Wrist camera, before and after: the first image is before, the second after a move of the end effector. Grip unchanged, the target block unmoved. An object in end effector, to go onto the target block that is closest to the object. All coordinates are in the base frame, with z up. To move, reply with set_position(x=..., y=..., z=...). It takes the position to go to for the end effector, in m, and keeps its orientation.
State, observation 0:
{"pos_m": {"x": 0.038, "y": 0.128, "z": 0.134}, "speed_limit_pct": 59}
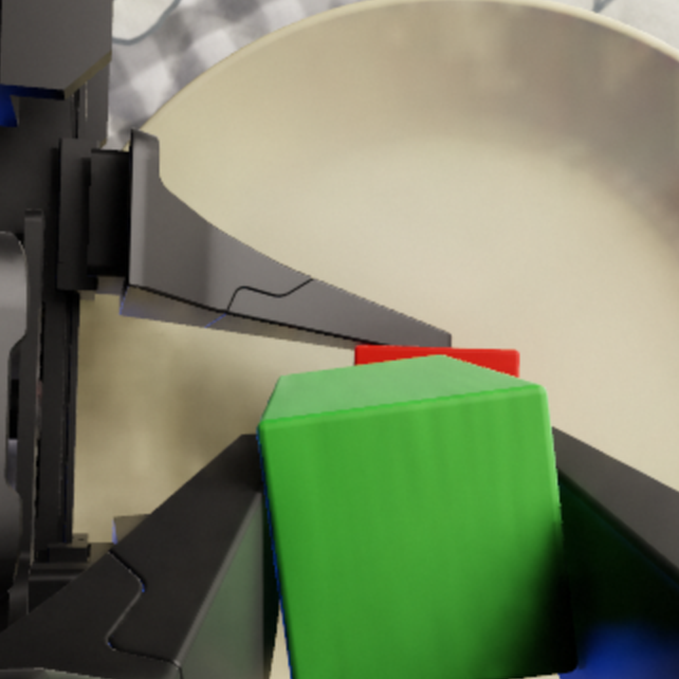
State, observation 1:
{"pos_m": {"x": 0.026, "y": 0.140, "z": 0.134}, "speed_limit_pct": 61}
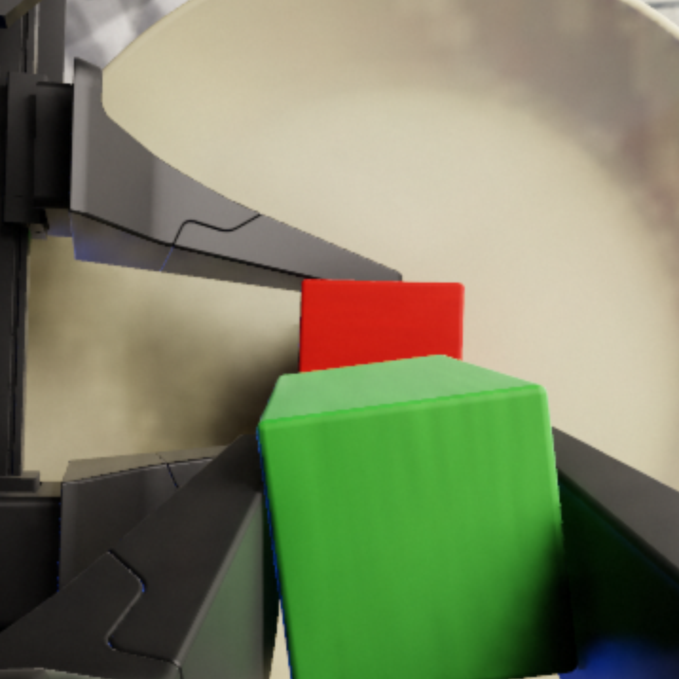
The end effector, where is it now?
{"x": 0.026, "y": 0.140, "z": 0.134}
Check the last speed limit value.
61%
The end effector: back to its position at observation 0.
set_position(x=0.038, y=0.128, z=0.134)
